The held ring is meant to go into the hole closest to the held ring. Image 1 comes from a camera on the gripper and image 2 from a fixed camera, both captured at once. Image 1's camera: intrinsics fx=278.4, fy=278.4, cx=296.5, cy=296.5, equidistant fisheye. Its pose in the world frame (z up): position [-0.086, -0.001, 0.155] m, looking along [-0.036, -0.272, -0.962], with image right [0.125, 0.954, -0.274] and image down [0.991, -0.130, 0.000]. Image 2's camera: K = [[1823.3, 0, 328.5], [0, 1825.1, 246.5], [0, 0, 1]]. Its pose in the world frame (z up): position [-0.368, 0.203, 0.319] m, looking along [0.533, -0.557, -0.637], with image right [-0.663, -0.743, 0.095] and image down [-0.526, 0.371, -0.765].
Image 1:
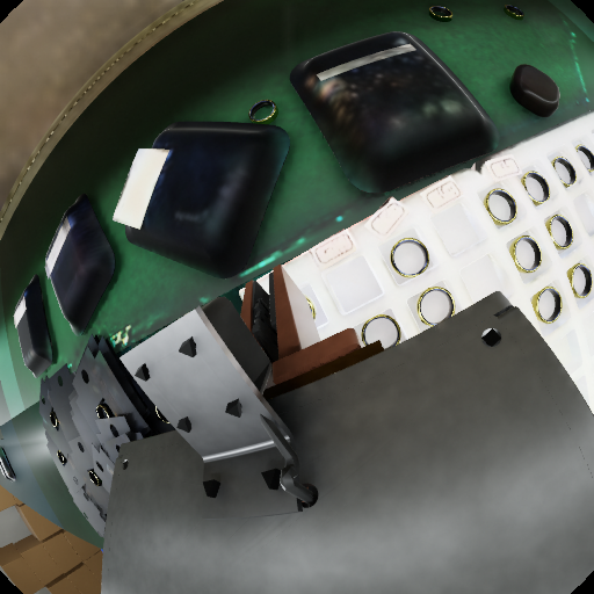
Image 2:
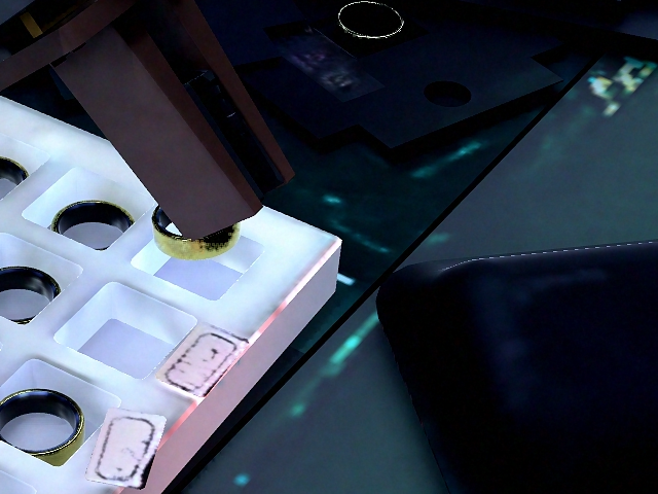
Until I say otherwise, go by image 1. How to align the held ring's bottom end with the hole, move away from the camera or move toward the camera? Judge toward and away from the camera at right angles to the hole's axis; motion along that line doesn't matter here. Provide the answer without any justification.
Away
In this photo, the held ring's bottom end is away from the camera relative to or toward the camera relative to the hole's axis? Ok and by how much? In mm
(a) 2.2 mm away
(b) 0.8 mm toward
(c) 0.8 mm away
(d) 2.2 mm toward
b
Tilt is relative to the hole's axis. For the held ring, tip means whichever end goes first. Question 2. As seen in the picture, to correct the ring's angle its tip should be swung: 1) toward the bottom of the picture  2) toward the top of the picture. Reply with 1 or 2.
1
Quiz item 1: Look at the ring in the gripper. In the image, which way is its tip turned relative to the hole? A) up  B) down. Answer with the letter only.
A
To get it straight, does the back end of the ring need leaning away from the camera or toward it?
Away from the camera
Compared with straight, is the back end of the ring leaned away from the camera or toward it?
Toward the camera
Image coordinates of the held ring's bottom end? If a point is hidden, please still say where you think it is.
[296, 312]
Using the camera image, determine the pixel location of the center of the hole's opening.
[298, 311]
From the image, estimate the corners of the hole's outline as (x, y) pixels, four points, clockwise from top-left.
[268, 301], [308, 280], [329, 322], [288, 342]
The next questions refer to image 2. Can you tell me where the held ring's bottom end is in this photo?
[197, 236]
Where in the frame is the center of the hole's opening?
[198, 255]
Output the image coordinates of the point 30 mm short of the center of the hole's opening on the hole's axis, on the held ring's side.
[204, 167]
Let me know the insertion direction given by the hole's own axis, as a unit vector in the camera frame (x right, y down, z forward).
[-0.09, 0.77, 0.64]
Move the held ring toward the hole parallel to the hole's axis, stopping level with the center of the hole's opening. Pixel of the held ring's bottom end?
[196, 256]
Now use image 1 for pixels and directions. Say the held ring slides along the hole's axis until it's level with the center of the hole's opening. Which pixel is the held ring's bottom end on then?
[299, 311]
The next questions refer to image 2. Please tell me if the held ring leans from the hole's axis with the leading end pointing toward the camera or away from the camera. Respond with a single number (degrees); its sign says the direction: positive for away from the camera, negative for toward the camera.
-4
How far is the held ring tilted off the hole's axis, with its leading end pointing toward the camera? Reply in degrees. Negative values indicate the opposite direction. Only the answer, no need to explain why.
+4
